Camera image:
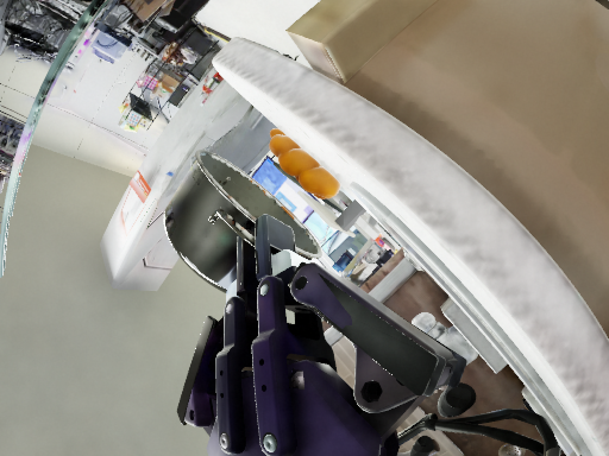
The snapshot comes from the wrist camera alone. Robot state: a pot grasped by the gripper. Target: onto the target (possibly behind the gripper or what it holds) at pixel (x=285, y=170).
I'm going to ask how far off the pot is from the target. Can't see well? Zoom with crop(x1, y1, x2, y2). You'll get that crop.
crop(140, 120, 340, 320)
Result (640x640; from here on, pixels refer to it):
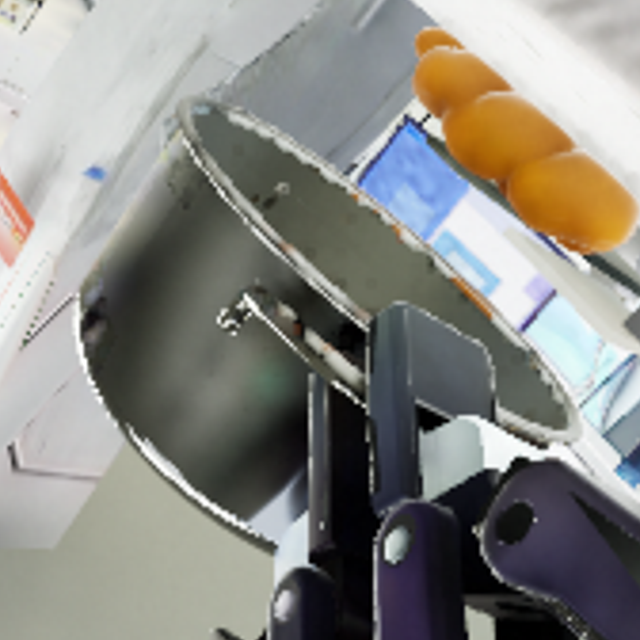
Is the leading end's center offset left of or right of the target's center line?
right
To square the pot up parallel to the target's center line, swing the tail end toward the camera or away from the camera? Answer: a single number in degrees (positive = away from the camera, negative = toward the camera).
3
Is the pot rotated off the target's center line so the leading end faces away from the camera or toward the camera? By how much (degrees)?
3° away
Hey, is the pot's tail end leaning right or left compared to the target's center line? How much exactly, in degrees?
1° right
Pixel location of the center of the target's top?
x=464, y=163
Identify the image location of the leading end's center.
x=391, y=256
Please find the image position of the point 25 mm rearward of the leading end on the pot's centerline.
x=330, y=329
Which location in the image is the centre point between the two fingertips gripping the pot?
x=407, y=362
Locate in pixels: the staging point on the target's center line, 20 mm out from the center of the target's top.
x=411, y=222
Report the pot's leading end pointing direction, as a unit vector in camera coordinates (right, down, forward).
[0.66, -0.73, -0.15]
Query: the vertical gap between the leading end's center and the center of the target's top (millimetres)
29.8
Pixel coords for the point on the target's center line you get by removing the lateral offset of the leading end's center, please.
x=386, y=251
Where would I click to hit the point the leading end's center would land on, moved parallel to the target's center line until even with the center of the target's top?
x=469, y=167
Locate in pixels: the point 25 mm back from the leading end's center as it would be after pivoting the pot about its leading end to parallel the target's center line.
x=330, y=327
